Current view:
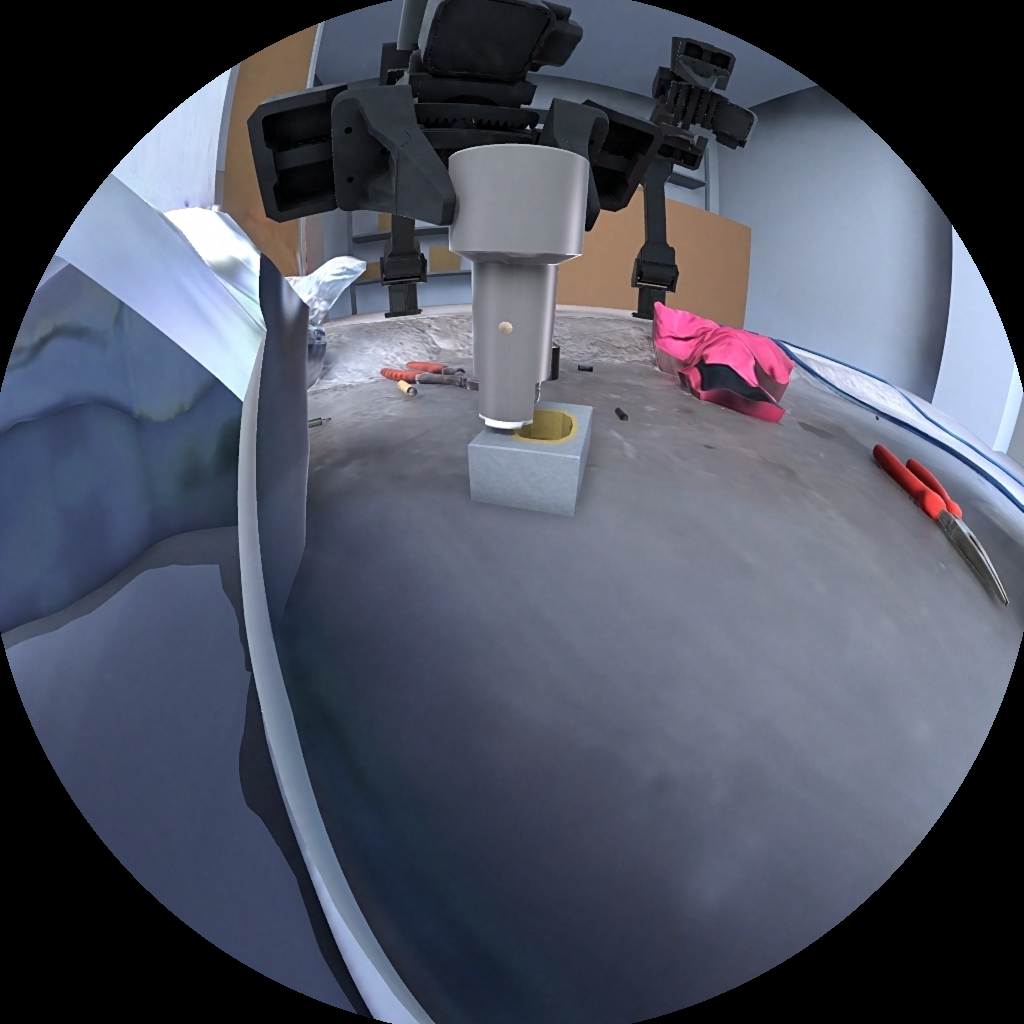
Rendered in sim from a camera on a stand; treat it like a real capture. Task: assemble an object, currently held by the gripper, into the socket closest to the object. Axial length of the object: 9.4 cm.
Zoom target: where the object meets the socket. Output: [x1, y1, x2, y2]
[220, 110, 660, 550]
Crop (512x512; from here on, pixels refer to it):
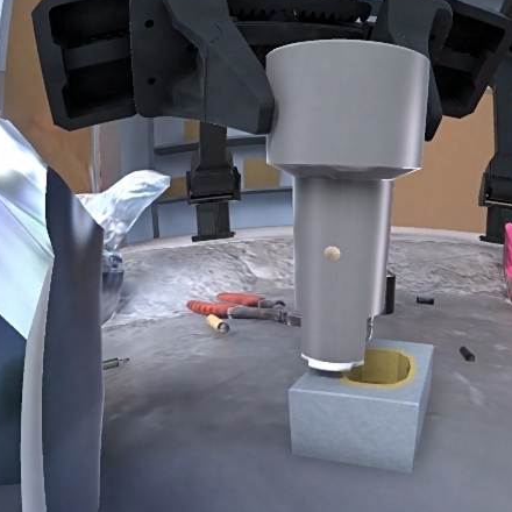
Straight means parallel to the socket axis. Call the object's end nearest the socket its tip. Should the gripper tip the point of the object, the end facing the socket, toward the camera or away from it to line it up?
Toward the camera
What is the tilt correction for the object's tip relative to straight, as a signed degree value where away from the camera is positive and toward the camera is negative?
-10°
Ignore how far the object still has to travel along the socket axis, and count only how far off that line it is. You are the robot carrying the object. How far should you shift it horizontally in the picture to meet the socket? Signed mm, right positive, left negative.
+13.2 mm
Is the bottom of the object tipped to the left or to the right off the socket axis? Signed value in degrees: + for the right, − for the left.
-2
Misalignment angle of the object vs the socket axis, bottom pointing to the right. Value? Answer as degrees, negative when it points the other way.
-2
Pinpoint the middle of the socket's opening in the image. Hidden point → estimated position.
(376, 365)
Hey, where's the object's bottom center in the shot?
(338, 349)
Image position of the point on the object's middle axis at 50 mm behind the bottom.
(342, 201)
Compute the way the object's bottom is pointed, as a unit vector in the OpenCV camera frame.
[-0.03, 0.72, 0.69]
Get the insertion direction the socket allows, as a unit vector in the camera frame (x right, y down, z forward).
[0.00, 0.83, 0.55]
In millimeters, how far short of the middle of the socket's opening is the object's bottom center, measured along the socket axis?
5.3 mm
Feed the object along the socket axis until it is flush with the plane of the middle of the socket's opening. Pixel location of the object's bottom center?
(338, 364)
